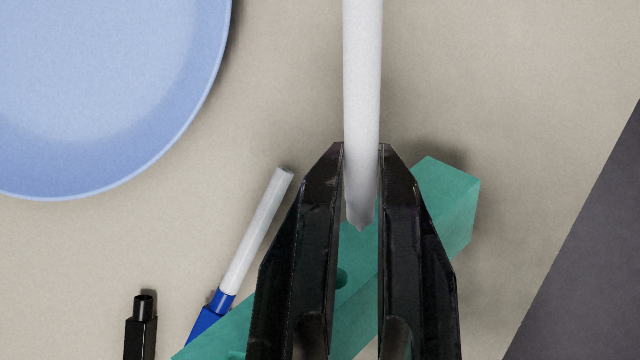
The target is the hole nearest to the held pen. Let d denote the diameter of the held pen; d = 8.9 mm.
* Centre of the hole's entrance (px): [332, 278]
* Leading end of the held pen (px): [360, 230]
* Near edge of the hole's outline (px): [332, 290]
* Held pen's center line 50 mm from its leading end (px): [362, 85]
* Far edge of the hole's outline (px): [333, 266]
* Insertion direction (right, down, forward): [0.04, 0.78, 0.62]
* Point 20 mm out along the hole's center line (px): [331, 232]
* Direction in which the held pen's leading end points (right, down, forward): [0.04, 0.74, 0.67]
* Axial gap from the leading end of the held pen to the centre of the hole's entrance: 20.6 mm
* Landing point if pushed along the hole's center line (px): [360, 278]
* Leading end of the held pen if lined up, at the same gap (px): [331, 230]
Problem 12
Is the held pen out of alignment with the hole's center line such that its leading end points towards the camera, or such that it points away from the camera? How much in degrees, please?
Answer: Away, 4.0°
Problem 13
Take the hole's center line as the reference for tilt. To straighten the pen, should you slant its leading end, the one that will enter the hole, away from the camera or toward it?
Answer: toward
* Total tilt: 4.0°
